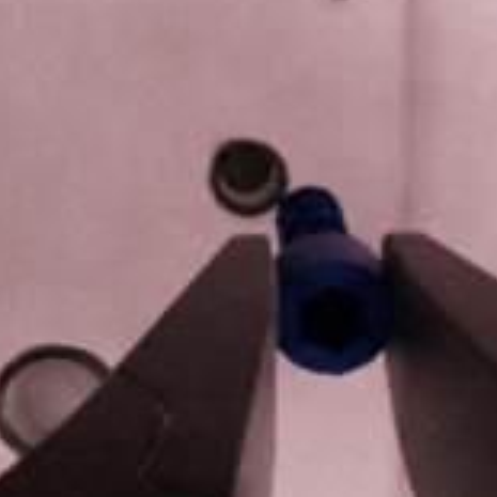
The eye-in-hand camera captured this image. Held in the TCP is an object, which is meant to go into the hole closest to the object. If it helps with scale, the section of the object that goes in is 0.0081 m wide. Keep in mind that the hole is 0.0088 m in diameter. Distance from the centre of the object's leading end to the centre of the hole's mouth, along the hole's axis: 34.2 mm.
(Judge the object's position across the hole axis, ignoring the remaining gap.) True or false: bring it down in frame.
True

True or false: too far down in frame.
False

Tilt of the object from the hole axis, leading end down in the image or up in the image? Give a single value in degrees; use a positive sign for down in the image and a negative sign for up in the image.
-8.0

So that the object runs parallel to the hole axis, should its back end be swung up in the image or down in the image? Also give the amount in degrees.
up, 8.0 deg

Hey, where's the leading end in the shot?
(308, 215)

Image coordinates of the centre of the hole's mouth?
(247, 178)

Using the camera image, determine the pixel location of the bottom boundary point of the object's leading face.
(307, 245)

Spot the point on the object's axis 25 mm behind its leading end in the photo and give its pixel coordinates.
(329, 306)

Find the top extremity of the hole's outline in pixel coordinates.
(247, 150)

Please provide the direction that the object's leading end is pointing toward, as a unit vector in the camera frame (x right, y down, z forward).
[0.02, -0.34, 0.94]

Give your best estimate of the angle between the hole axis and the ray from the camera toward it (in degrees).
11.9 deg

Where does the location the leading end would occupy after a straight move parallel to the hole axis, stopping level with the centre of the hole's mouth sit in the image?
(286, 163)
